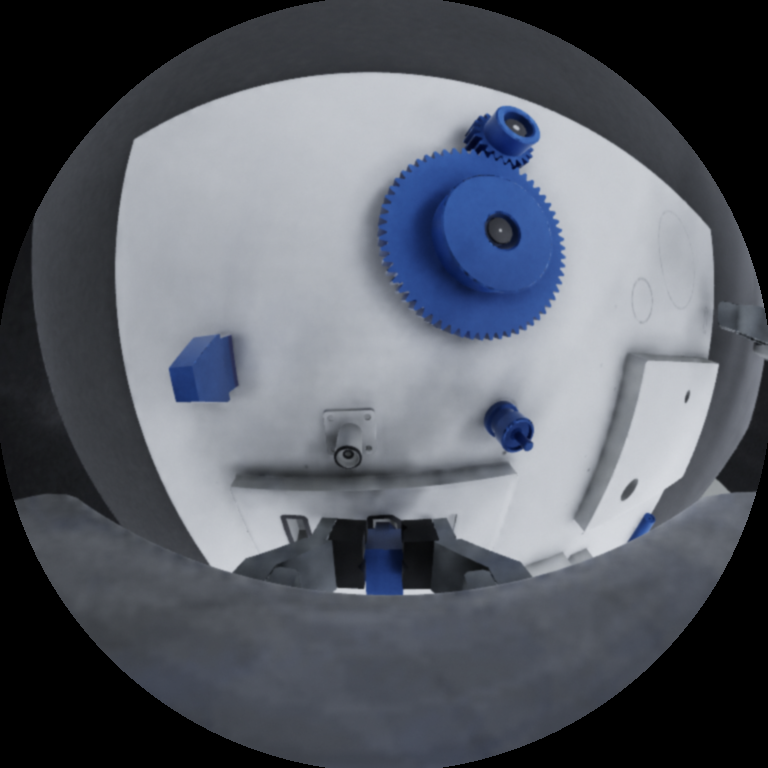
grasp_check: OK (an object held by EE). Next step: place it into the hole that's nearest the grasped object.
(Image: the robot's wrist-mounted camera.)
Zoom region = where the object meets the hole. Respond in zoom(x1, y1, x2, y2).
zoom(310, 500, 450, 640)
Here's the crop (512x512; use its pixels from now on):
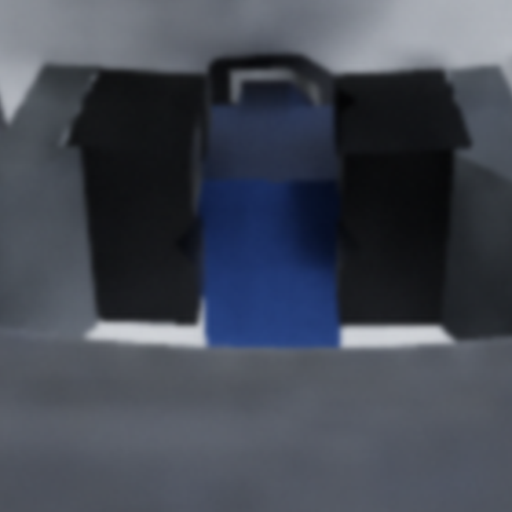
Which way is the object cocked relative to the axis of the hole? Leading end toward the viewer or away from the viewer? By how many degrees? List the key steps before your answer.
If it were straight, the object would be seen about 52° from end-on
It's seen about 27° from end-on
Its tail end leans 52 - 27 = 25° toward the viewer, so its leading end points away from the viewer
=> 25° away
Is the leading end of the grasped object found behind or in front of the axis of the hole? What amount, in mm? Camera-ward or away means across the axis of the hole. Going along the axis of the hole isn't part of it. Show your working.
Leading end at (279, 150), hole at (275, 121)
Gap along the axis ≈ 4.2 mm
Pushed straight in, it lands at (276, 123)
Its miss has a component of 1.8 px away from the viewer
Scale that way ≈ 5.39 px/mm
Offset = 1.8 / 5.39 = 0.3 mm
=> 0.3 mm behind
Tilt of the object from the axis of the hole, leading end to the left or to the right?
Right
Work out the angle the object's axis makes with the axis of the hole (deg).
25
